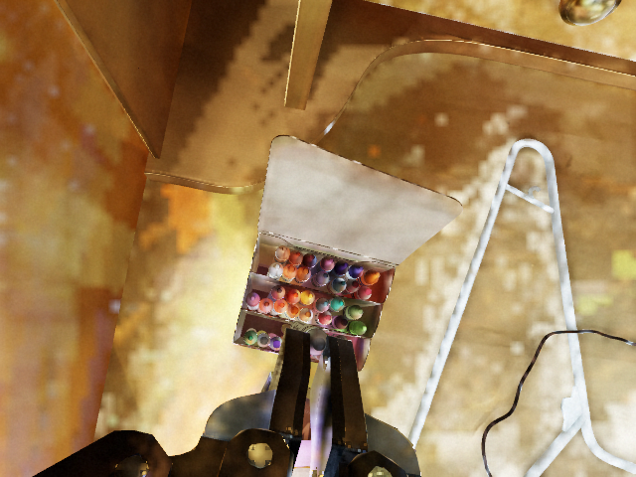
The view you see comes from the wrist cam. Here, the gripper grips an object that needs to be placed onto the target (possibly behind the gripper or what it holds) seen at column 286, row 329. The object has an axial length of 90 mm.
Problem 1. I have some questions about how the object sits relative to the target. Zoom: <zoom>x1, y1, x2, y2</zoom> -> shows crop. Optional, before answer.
<zoom>240, 290, 340, 390</zoom>
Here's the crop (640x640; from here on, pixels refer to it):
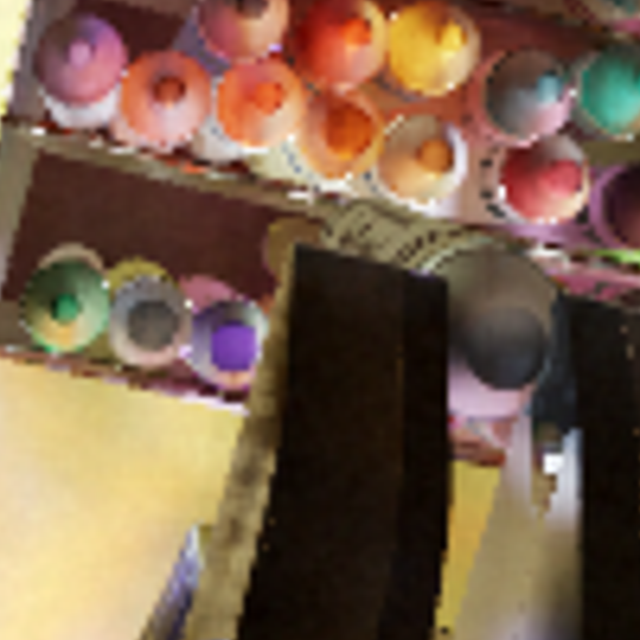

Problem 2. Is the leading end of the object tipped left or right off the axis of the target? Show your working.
Leading end at (368, 248)
50 mm back along its center line: (425, 289)
If it were straight, that would be at (461, 263)
The difference has a component of 35.6 px left
At about 17.59 px/mm, that's 35.6 / 17.59 = 2.0 mm
Its tail end leans asin(2.0 / 50) = 2° that way, so its leading end points right
So: right

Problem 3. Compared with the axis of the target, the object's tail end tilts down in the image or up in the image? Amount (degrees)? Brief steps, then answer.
Leading end at (368, 248)
50 mm back along its center line: (425, 289)
If it were straight, that would be at (461, 263)
The difference has a component of 26.2 px down in the image
At about 18.23 px/mm, that's 26.2 / 18.23 = 1.4 mm
Its tail end leans asin(1.4 / 50) = 2° that way, so its leading end points up in the image
So: down, 2°
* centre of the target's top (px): (296, 251)
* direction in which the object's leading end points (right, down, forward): [-0.11, 0.17, 0.98]
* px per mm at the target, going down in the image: 8.9

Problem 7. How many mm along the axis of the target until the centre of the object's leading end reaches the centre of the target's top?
Unclear from nearly end-on: about 79 to 110 mm. A side view would help.
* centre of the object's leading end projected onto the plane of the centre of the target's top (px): (272, 233)
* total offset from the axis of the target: 3.5 mm
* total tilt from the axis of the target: 3°
